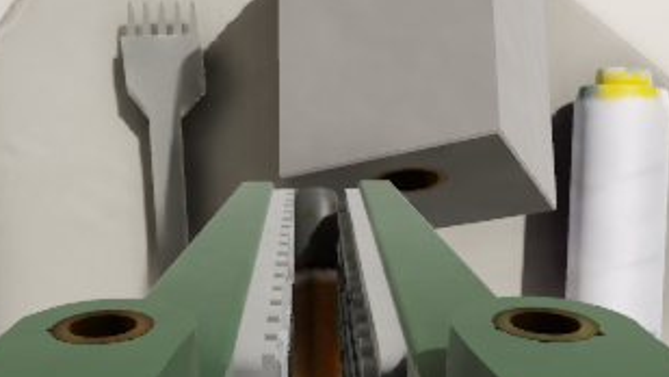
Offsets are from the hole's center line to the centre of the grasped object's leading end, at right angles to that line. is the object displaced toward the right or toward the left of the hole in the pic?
toward the left
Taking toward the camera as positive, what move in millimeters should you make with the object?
-15.1 mm
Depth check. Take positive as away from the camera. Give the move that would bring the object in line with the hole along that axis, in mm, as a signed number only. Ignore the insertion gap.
+15.1
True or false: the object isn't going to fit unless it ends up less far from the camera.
False
